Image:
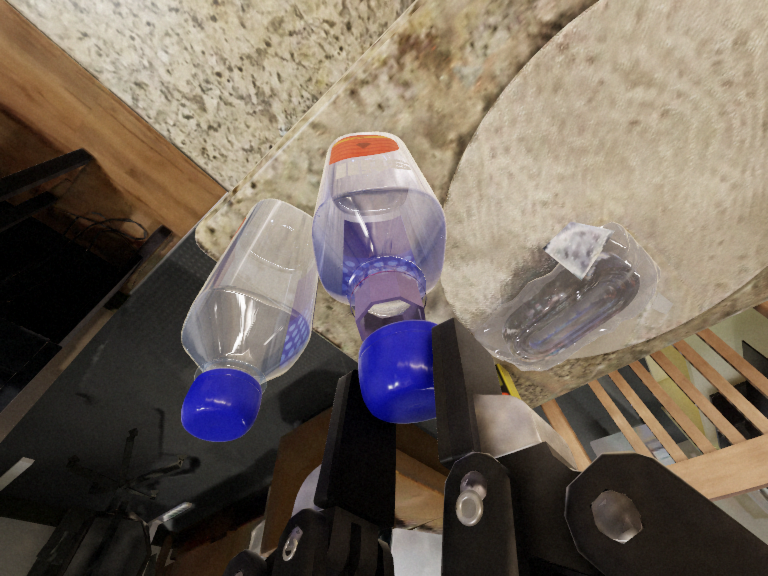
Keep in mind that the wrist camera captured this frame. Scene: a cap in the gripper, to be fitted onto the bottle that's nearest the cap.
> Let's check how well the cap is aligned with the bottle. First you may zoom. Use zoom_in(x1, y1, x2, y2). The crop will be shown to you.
zoom_in(270, 250, 470, 450)
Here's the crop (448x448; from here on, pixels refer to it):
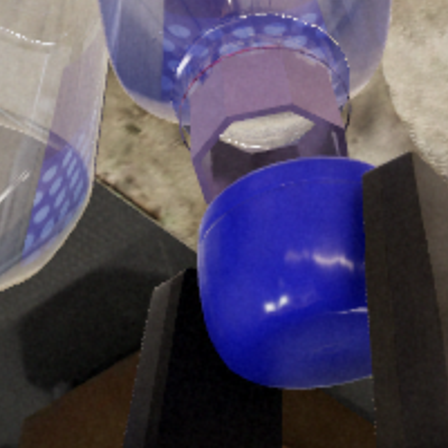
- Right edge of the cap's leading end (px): (407, 198)
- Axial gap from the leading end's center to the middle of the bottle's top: 1.2 cm
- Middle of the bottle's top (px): (273, 168)
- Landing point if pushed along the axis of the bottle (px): (292, 160)
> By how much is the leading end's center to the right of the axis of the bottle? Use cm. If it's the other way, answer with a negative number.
0.3
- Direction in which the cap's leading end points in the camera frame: [-0.12, -0.73, 0.68]
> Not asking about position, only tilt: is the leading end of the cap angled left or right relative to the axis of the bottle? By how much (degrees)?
0 degrees
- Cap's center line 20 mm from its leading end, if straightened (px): (326, 334)
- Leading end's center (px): (303, 216)
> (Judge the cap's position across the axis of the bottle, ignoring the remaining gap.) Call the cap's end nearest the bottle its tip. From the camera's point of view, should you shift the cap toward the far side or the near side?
The far side
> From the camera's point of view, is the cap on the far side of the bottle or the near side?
The near side
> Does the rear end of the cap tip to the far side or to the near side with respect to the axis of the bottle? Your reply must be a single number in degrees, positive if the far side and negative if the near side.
11
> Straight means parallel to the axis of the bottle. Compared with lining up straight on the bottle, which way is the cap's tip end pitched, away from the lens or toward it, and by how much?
Toward the lens, 11°
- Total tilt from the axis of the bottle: 11 degrees
